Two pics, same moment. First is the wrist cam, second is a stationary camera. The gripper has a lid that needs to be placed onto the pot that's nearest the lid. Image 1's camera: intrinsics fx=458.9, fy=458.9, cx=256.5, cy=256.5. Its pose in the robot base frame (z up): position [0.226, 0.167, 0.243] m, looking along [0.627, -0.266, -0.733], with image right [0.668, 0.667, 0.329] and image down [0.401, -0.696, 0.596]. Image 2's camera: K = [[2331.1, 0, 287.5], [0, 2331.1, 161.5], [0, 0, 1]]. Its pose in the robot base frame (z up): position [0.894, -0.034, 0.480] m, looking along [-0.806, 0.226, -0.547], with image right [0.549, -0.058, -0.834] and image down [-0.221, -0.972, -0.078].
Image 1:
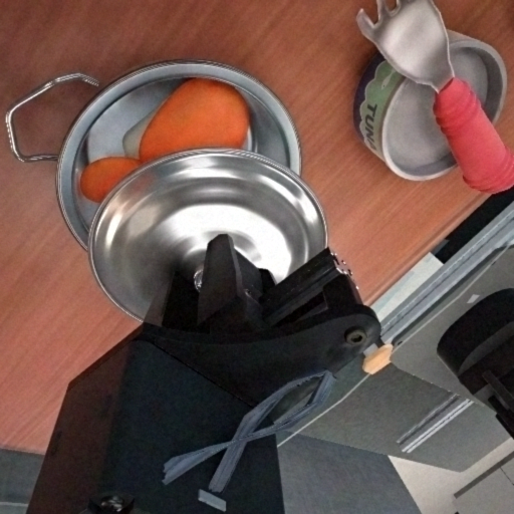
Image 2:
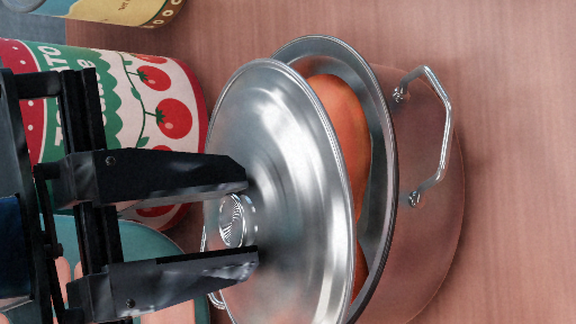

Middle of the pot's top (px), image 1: [189, 188]
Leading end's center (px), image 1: [212, 252]
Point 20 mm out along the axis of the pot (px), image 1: [201, 214]
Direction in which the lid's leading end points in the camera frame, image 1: [-0.14, -0.63, 0.76]
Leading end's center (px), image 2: [281, 216]
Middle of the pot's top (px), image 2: [300, 193]
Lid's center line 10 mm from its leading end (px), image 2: [251, 219]
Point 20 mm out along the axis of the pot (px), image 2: [246, 188]
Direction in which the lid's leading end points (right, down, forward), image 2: [0.88, -0.09, 0.47]
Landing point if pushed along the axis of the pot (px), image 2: [333, 220]
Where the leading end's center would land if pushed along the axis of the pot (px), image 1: [201, 227]
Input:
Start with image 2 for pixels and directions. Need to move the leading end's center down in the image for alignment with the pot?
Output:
No
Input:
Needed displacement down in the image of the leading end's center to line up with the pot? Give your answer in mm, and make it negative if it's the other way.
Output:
-7
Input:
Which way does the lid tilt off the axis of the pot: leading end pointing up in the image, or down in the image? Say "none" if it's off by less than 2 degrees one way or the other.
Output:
Up
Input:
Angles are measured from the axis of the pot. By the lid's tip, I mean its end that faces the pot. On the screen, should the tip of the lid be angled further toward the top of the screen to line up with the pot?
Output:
No
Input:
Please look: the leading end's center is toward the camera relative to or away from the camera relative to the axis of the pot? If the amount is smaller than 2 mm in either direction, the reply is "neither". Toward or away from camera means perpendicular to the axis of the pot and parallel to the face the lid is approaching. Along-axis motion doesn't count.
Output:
Toward
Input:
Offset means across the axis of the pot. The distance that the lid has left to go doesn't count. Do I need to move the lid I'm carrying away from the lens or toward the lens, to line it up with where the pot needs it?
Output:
I need to move it away from the lens.
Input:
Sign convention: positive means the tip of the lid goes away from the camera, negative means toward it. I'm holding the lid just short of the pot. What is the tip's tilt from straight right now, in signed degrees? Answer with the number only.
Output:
-5
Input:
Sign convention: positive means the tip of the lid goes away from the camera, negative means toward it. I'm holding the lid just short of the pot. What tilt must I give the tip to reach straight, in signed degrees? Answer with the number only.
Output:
5
